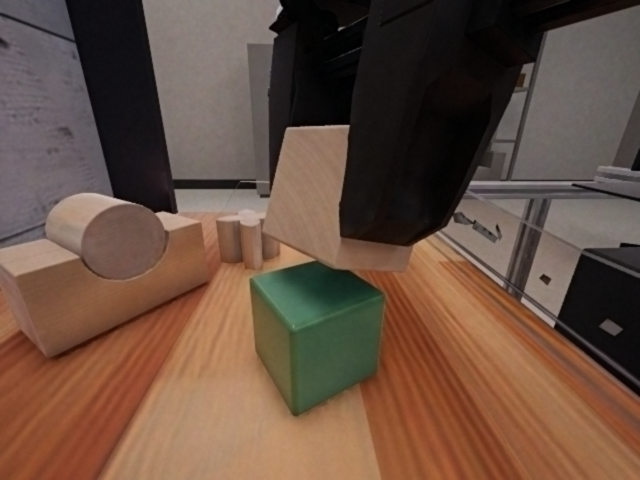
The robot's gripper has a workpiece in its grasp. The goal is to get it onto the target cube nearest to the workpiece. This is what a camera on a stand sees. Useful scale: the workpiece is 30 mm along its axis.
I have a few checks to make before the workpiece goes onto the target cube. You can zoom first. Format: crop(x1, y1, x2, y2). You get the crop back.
crop(200, 120, 500, 420)
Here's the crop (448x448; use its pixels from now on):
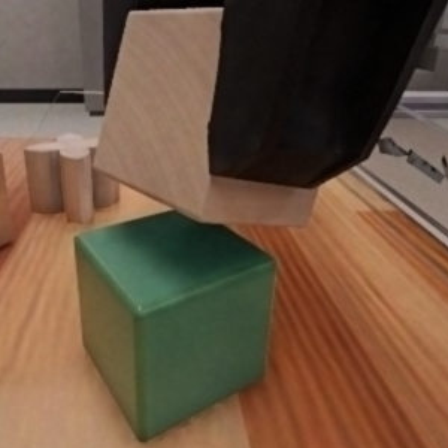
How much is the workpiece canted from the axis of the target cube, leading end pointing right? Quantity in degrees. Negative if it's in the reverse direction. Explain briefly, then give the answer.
Leading end at [198, 199]
10 mm back along its center line: [212, 147]
If it were straight, that would be at [199, 147]
The difference has a component of 13.1 px right
At about 5.59 px/mm, that's 13.1 / 5.59 = 2.3 mm
Its top leans asin(2.3 / 10) = 13° that way, so its leading end points left
Answer: -13
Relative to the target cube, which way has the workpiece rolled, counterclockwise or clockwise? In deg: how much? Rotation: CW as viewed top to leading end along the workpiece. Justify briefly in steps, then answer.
Across its leading end, its midline runs from [150, 178] to [260, 226]
Matched to the target cube, that would run from [158, 179] to [252, 226]
So it's rolled about 8° counterclockwise
Answer: Counterclockwise, 8°
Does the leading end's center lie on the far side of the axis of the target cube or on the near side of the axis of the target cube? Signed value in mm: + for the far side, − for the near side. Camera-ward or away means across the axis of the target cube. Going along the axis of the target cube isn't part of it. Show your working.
Leading end at [198, 199], target cube at [170, 244]
Gap along the axis ≈ 8.8 mm
Pushed straight on, it lands at [196, 241]
Its miss has a component of 4.0 px to the far side
Scale that way ≈ 2.62 px/mm
Offset = 4.0 / 2.62 = 1.5 mm
Answer: 1.5
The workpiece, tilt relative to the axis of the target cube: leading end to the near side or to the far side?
Near side
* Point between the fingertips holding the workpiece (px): [208, 152]
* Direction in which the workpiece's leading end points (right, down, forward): [-0.25, 0.96, 0.12]
